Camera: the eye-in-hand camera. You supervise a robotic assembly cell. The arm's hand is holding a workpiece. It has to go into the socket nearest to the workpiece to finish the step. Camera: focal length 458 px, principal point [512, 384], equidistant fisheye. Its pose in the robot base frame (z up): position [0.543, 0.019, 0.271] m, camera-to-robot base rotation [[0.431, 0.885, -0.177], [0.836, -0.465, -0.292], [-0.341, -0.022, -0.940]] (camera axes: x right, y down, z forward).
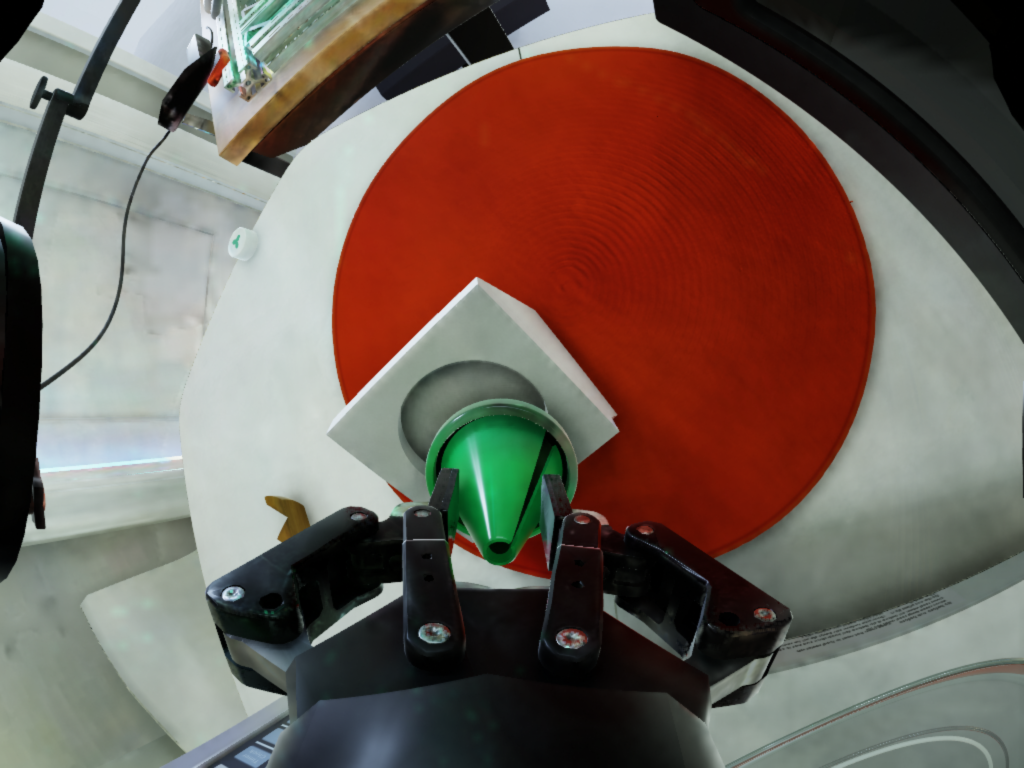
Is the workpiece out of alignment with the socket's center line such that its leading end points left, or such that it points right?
Right
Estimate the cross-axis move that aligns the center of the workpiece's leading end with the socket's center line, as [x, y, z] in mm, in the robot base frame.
[-16.9, -0.8, 12.3]
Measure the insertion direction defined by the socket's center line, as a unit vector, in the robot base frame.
[-0.58, -0.15, -0.80]
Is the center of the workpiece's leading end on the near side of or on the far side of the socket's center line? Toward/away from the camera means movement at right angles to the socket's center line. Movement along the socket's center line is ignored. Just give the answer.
Far side
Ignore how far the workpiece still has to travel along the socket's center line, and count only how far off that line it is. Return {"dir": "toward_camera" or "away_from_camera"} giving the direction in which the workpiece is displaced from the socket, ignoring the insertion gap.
{"dir": "away_from_camera"}
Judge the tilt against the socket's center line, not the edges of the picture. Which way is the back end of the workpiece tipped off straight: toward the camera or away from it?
The back end is tipped toward the camera.
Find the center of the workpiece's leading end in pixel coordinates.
[501, 469]
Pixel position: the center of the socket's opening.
[473, 430]
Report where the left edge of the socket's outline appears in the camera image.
[398, 437]
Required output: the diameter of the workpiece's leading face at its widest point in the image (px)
147 px
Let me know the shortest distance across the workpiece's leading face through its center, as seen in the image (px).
134 px
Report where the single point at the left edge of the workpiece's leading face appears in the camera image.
[428, 474]
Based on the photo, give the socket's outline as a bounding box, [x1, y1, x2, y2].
[397, 360, 548, 490]
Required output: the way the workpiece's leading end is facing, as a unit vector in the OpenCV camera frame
[-0.01, -0.23, 0.97]
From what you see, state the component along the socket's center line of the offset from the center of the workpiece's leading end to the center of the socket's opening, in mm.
8.7 mm
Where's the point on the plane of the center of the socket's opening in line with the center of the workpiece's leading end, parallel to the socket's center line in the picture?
[500, 459]
